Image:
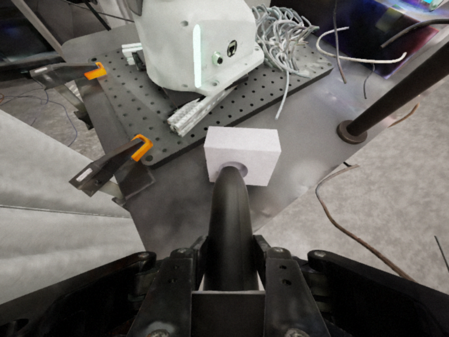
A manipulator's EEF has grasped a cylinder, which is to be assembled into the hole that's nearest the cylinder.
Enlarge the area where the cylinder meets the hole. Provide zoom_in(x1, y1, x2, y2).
zoom_in(130, 110, 310, 290)
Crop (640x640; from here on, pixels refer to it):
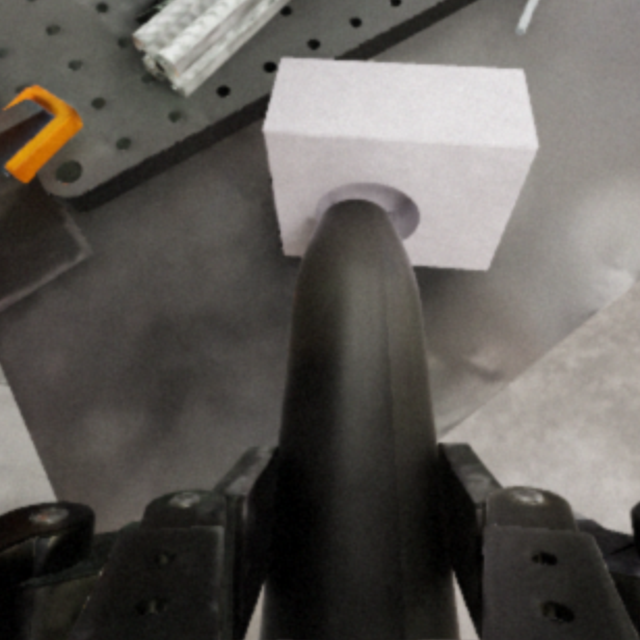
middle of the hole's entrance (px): (367, 217)
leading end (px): (355, 222)
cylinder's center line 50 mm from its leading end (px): (356, 352)
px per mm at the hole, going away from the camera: 1.7
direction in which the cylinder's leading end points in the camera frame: [0.02, -0.71, 0.70]
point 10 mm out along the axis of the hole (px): (365, 241)
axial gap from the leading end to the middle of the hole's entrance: 2.4 mm
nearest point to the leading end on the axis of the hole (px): (366, 222)
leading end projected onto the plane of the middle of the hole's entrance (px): (355, 217)
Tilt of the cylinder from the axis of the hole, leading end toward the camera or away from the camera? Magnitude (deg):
away, 7 degrees
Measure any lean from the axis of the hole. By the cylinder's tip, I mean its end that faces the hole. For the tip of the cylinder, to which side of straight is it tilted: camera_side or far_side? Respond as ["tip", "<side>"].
["tip", "far_side"]
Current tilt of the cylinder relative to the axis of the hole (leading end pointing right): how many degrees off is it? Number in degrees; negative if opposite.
-4
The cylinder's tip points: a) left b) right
a
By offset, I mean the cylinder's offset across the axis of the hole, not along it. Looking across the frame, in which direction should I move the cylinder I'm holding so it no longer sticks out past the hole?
To the right.
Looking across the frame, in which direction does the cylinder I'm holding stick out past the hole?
To the left.
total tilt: 8 degrees
